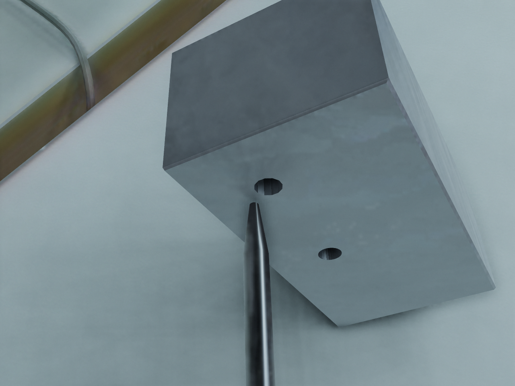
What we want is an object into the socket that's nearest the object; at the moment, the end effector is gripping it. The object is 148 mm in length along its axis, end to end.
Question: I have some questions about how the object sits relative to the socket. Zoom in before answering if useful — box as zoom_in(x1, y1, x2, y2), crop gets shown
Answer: zoom_in(140, 150, 350, 360)
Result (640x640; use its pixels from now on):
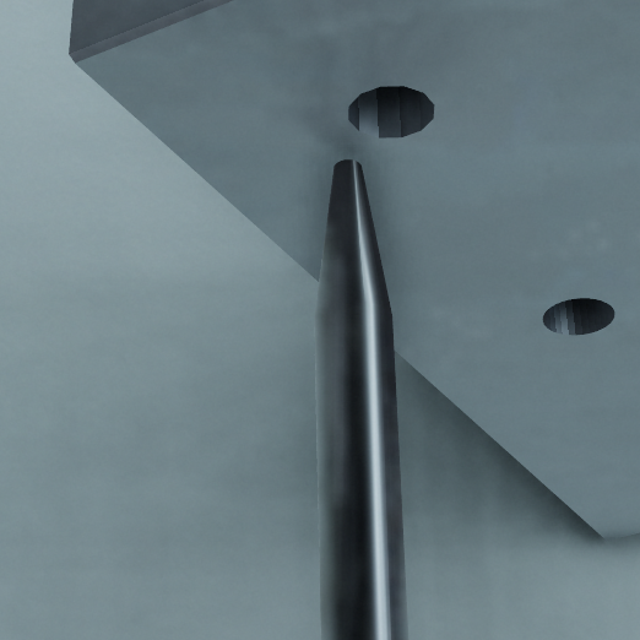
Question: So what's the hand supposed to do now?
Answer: Move the object 2.9 mm right and 3.8 mm towards the camera. Then guide it straight in.
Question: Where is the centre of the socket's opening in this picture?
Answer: (391, 112)
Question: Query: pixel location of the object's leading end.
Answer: (347, 167)
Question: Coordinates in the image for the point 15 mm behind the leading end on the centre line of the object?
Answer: (355, 377)
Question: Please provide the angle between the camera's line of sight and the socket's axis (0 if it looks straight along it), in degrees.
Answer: 53
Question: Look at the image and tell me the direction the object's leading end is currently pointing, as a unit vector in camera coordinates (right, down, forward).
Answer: [-0.03, -0.80, 0.59]
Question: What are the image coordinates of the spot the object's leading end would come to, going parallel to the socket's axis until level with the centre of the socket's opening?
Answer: (347, 150)
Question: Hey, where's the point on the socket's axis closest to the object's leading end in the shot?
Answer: (392, 130)
